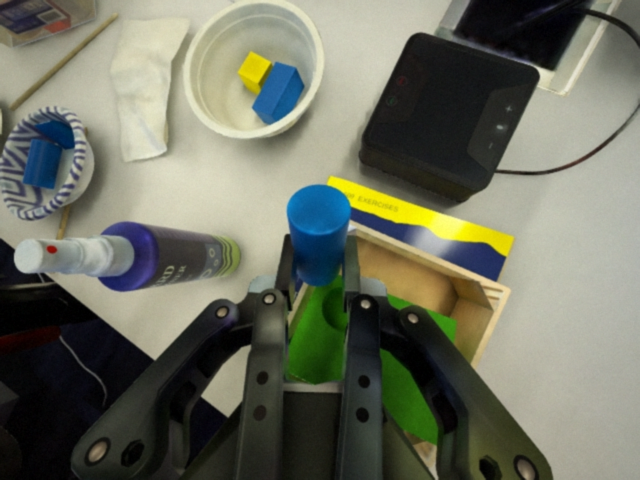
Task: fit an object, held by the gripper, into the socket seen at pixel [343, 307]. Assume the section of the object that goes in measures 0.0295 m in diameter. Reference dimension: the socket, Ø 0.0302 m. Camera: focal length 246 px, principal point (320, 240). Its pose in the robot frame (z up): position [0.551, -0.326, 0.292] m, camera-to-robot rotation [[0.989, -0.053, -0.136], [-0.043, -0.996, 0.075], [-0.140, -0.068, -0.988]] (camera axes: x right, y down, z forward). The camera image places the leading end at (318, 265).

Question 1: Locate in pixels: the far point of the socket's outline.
(345, 286)
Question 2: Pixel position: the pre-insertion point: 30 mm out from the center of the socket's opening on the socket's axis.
(347, 292)
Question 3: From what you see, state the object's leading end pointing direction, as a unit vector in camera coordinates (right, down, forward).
[-0.01, 0.53, 0.85]
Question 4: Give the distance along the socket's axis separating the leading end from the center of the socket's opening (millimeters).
22
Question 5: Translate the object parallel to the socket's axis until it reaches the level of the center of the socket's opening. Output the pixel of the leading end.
(318, 279)
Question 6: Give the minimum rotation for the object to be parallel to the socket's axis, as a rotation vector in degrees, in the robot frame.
[1, 0, 0]
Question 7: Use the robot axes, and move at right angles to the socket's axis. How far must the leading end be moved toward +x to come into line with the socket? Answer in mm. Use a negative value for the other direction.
17
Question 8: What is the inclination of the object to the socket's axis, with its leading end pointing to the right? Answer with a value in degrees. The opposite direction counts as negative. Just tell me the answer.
0
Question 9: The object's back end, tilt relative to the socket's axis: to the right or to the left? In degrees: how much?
0°
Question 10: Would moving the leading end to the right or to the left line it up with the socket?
right
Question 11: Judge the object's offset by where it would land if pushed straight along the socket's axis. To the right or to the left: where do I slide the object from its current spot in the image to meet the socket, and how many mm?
To the right, 20 mm
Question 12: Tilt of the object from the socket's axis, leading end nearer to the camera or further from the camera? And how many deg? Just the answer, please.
1° nearer
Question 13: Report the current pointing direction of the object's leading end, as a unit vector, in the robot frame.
[-0.15, -0.47, -0.87]
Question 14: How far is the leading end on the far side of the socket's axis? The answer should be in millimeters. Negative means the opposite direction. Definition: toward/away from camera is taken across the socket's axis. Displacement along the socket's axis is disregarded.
19
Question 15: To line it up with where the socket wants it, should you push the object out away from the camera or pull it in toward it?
Pull in
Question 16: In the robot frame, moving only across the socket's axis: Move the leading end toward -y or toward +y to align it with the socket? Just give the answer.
-y
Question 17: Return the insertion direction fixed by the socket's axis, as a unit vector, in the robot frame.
[-0.14, -0.46, -0.88]
